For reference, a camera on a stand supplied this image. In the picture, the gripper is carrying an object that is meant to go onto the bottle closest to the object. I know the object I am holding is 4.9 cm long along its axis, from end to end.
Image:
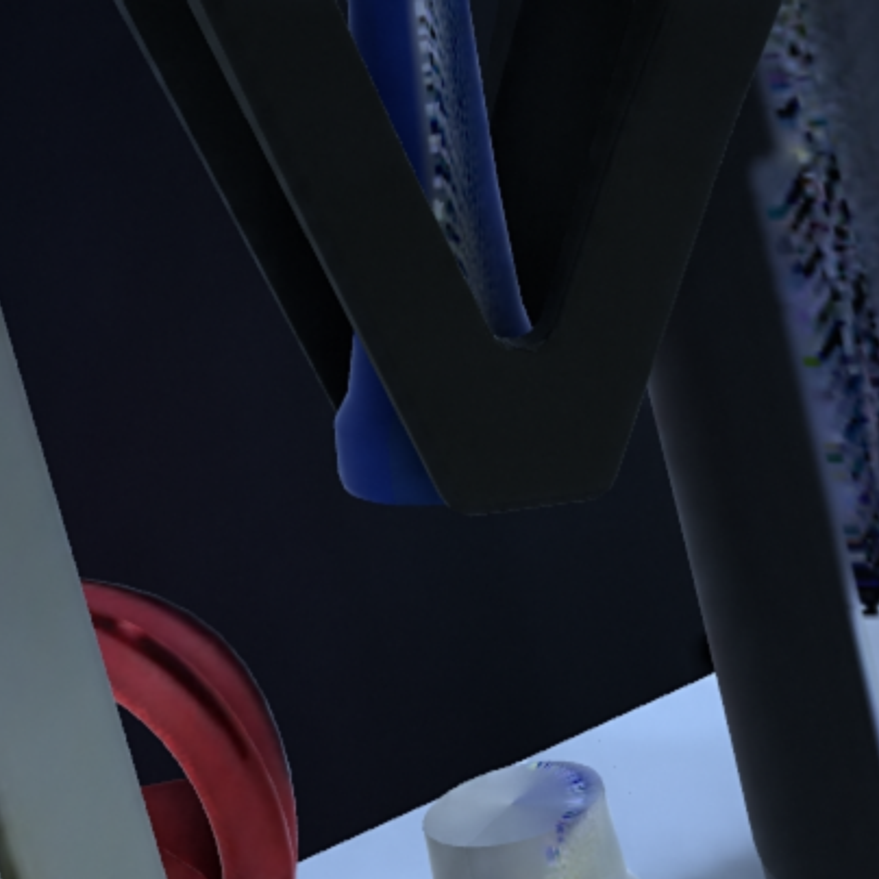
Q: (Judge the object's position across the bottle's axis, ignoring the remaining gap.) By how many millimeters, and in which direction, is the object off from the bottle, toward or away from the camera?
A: 6 mm away from the camera
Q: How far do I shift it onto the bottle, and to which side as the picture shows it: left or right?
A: 3 mm to the left
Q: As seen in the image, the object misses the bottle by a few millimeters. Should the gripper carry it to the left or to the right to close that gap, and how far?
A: To the left, 3 mm
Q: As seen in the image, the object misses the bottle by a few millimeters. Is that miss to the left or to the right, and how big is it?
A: To the right, 3 mm
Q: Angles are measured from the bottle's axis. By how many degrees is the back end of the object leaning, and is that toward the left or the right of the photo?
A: 6°, toward the right.
